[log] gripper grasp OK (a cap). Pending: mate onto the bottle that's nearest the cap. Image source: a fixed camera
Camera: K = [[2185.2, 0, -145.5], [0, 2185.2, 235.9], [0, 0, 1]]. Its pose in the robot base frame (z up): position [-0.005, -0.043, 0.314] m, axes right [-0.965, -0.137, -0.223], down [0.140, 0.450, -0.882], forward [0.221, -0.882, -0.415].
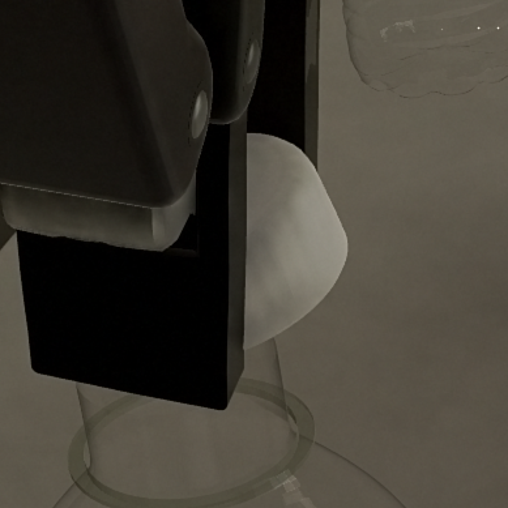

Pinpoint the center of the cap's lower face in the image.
(224, 286)
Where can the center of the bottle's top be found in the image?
(174, 360)
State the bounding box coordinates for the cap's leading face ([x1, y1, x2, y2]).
[105, 210, 349, 368]
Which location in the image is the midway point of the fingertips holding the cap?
(176, 286)
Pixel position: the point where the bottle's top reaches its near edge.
(182, 412)
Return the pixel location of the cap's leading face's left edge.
(105, 332)
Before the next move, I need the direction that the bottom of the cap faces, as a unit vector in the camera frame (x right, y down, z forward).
[0.43, 0.80, 0.42]
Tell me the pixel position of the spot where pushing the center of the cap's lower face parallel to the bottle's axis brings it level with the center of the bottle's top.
(233, 334)
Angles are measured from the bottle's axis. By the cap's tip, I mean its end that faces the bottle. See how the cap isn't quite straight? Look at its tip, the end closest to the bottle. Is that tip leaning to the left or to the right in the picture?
Right
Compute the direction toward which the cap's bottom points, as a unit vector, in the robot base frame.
[-0.21, -0.07, -0.97]
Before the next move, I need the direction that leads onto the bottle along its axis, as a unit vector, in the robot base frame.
[0.00, 0.00, -1.00]
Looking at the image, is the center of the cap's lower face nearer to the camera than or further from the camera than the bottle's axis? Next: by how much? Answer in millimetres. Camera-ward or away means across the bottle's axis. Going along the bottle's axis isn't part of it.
3.7 mm further
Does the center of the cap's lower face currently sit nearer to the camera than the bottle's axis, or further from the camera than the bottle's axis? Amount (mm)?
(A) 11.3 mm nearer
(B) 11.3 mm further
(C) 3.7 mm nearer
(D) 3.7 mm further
D
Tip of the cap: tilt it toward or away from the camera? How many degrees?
Toward, 3°
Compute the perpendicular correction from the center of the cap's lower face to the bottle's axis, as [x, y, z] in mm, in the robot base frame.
[6.5, 4.3, 0.0]
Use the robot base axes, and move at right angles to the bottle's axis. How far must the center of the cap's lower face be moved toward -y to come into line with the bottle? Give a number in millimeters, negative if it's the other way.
-4.3
